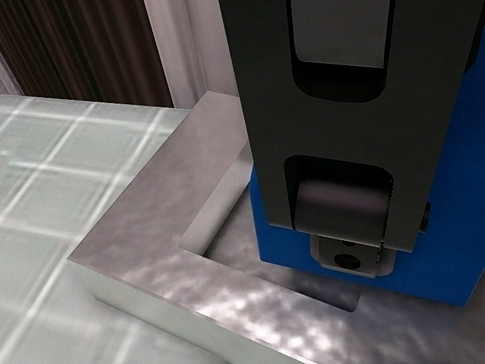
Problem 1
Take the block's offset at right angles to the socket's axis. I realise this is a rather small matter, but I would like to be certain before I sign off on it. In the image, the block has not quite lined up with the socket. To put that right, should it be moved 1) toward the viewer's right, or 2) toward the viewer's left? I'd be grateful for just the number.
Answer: 2
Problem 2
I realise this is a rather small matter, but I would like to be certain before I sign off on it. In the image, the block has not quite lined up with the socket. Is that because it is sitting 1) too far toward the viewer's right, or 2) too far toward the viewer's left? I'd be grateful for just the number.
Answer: 1
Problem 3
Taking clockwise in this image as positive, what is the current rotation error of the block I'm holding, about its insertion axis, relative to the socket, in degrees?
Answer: -8°
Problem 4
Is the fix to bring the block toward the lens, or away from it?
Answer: Away from the lens, 2.4 mm.
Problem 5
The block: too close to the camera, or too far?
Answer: Too close
